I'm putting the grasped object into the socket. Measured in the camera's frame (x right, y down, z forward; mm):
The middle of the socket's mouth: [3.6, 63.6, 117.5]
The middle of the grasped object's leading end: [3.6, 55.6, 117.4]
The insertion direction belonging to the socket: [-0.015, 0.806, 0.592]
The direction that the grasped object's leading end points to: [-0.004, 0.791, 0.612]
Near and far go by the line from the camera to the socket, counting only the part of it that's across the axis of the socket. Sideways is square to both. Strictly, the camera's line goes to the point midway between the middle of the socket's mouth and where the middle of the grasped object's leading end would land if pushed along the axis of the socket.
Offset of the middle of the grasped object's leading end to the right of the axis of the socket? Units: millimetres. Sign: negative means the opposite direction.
-0.5
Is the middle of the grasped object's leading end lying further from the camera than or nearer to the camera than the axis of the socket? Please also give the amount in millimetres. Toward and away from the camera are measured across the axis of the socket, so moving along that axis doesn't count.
4.6 mm further
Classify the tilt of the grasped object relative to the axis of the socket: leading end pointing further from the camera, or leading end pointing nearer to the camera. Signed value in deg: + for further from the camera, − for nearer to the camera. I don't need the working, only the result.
+1
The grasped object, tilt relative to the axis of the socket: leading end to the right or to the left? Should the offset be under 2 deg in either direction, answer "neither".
neither
